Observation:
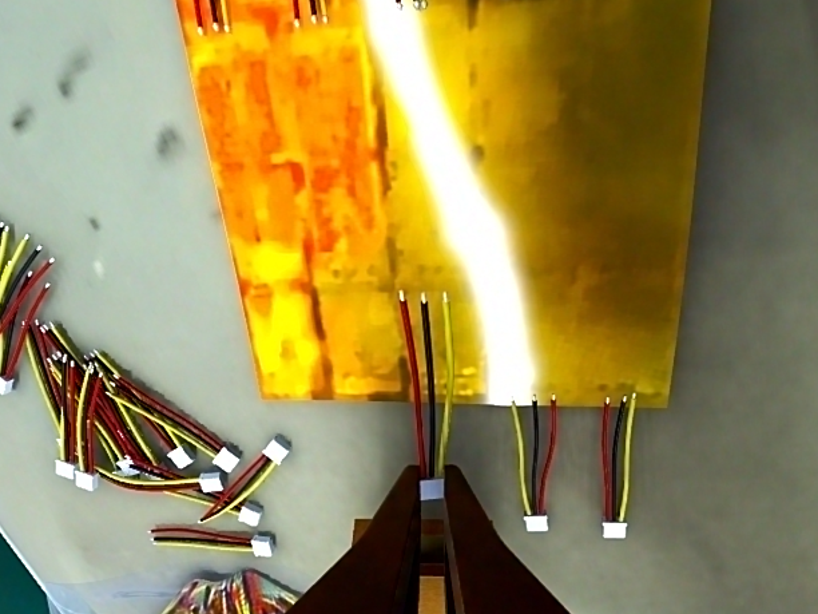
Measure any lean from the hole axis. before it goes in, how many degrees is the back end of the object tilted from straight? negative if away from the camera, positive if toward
-9°
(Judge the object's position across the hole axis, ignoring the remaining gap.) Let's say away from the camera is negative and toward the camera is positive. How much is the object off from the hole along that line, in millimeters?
-4.8 mm
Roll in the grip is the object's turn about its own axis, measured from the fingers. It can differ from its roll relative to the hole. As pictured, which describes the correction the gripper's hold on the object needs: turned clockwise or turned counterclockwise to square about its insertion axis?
It needs to be turned clockwise.
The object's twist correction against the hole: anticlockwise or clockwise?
The twist correction is clockwise.
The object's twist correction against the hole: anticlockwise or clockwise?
The twist correction is clockwise.
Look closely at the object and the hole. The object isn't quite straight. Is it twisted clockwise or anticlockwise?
anticlockwise
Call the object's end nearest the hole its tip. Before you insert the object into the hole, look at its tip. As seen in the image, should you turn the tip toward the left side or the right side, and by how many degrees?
The left side, 2 degrees
